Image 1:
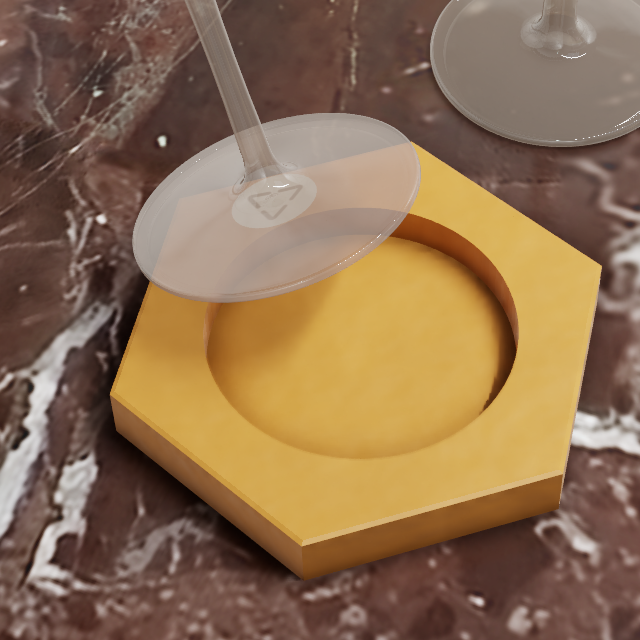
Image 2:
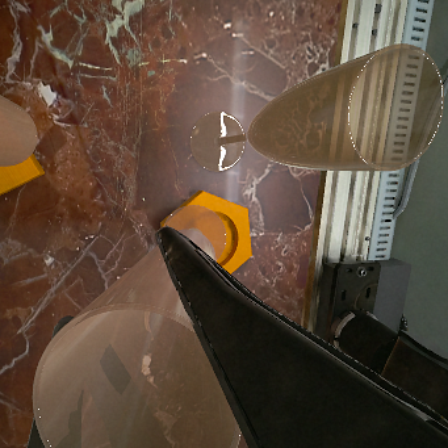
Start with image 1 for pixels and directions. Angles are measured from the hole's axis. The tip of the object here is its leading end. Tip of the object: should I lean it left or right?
Left.
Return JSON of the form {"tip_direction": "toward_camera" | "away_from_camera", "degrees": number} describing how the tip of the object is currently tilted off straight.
{"tip_direction": "toward_camera", "degrees": 15}
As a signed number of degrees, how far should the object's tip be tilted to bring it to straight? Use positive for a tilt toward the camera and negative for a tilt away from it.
-15°
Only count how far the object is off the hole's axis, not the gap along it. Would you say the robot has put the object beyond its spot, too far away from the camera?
Yes
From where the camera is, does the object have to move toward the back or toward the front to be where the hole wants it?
front
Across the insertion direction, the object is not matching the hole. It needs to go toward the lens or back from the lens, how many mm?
Toward the lens, 21.5 mm.
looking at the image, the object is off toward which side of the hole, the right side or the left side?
the left side
